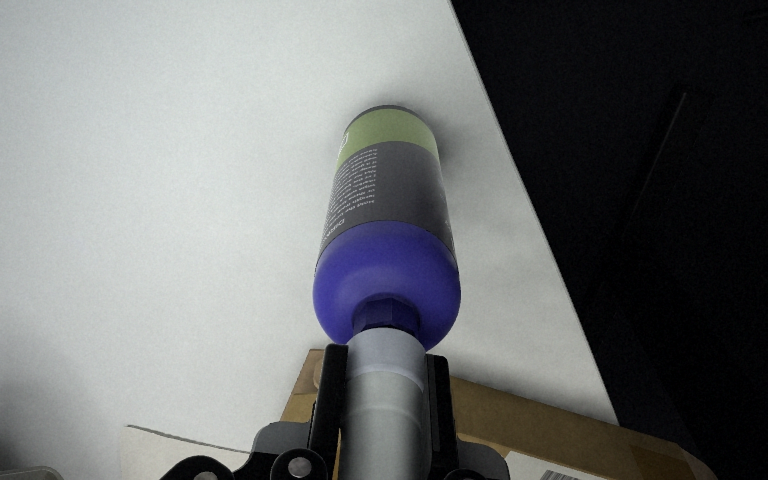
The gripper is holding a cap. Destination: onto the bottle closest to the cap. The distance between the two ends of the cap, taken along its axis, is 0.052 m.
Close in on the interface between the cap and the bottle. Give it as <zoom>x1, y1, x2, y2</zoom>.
<zoom>260, 250, 490, 480</zoom>
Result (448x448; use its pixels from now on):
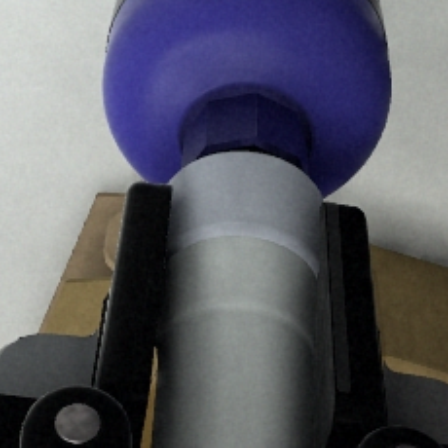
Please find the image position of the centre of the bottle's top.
[245, 188]
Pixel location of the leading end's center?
[242, 208]
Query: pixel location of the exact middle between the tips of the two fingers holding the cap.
[237, 241]
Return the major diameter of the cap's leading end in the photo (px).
164 px
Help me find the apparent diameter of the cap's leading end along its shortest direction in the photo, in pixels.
112 px
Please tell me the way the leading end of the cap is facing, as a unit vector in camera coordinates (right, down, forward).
[0.04, -0.59, 0.80]
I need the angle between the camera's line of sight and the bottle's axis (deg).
42°
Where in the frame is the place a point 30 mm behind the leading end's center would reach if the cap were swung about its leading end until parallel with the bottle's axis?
[240, 367]
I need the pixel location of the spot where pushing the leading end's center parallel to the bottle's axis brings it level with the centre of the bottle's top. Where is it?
[242, 202]
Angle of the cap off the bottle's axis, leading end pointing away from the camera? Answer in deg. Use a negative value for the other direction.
-5
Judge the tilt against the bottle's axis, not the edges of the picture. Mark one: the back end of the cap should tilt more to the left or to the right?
right
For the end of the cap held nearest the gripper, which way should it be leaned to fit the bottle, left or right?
right
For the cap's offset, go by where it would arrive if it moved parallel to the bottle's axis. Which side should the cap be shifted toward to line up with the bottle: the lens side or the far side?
the lens side
